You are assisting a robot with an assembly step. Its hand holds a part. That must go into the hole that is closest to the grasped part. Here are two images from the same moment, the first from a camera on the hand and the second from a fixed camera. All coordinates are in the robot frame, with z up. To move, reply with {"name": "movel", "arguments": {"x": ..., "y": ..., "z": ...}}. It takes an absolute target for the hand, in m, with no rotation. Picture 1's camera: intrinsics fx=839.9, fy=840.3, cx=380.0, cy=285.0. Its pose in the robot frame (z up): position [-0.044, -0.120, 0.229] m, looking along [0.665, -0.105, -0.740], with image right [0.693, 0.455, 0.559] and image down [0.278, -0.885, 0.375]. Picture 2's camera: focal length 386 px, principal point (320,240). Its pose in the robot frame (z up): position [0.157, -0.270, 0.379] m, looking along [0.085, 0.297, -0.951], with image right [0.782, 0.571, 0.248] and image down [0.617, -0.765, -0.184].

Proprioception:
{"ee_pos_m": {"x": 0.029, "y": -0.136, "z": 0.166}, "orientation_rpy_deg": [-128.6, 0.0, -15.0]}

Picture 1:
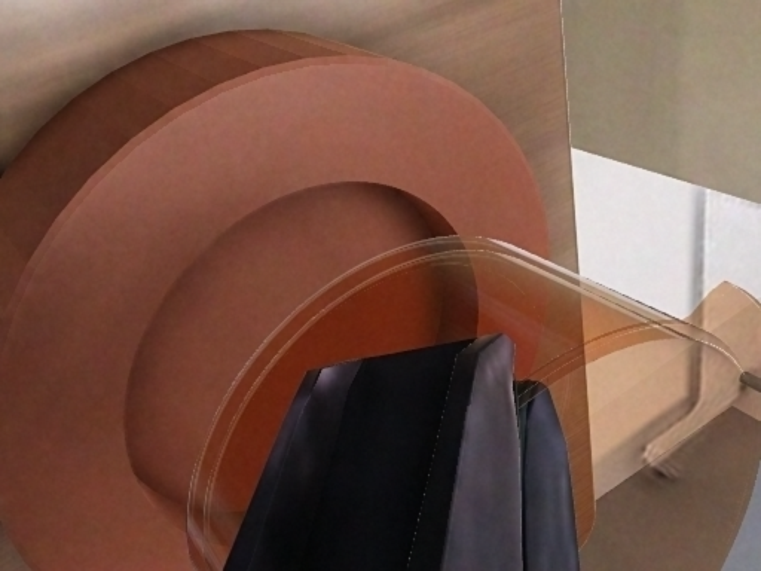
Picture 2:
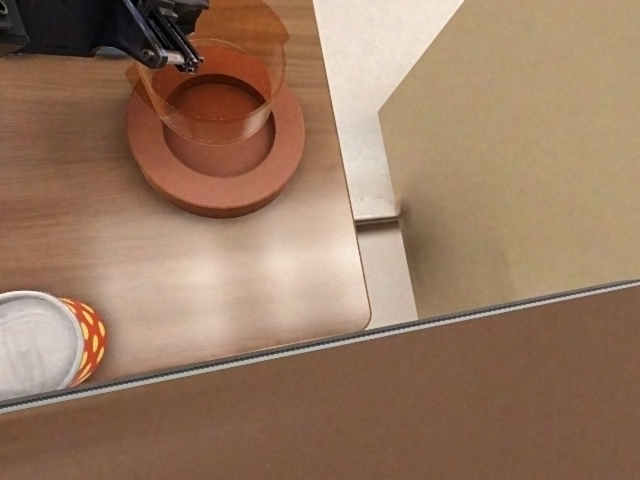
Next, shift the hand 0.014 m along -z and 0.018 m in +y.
{"name": "movel", "arguments": {"x": 0.029, "y": -0.118, "z": 0.152}}
